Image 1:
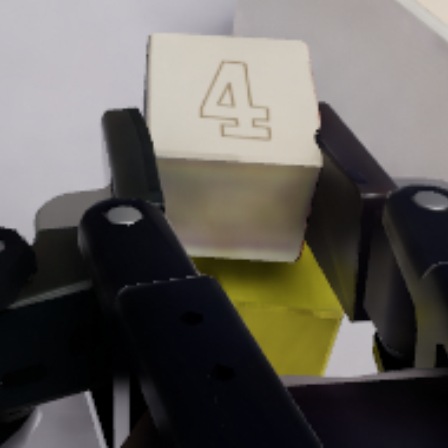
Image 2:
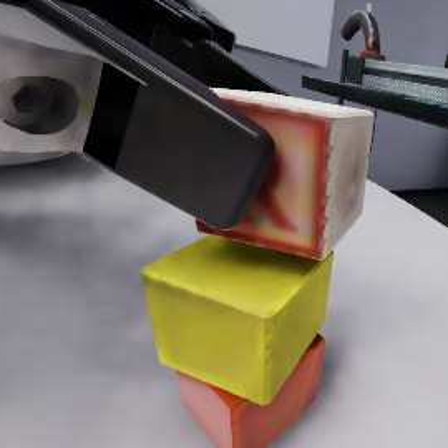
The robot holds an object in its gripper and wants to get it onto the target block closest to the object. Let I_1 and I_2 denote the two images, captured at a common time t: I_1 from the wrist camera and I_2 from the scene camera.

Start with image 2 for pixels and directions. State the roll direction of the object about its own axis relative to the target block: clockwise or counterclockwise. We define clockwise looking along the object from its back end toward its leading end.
counterclockwise
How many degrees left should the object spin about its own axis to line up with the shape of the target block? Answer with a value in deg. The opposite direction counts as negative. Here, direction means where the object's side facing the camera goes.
4
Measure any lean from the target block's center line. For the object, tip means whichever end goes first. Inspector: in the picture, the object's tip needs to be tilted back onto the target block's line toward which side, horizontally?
Left
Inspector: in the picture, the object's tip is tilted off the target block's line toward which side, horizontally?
Right
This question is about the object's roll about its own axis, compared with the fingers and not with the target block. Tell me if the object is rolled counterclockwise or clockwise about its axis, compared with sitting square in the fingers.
clockwise
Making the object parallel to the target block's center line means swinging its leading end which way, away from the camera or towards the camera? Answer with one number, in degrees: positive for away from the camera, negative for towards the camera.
2
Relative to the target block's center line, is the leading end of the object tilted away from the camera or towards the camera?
towards
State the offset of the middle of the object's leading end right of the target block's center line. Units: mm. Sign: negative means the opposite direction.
8.8
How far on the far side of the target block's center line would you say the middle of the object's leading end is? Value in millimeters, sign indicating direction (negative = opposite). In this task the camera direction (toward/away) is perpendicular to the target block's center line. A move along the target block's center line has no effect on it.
5.5
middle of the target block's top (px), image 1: [260, 239]
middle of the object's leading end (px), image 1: [215, 193]
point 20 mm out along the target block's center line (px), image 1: [275, 169]
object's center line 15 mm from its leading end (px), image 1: [223, 143]
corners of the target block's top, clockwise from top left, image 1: [186, 170], [334, 188], [346, 319], [177, 297]
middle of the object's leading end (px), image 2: [291, 222]
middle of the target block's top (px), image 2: [252, 256]
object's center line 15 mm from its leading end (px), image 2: [292, 164]
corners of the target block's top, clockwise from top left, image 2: [133, 267], [240, 217], [337, 248], [269, 317]
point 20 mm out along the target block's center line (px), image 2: [251, 175]
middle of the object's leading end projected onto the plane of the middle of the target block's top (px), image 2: [290, 244]
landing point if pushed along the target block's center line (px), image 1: [212, 215]
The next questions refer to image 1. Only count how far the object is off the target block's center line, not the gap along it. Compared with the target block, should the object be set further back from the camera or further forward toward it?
Further forward
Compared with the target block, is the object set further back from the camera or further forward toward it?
Further back
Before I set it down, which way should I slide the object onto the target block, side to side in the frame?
Right
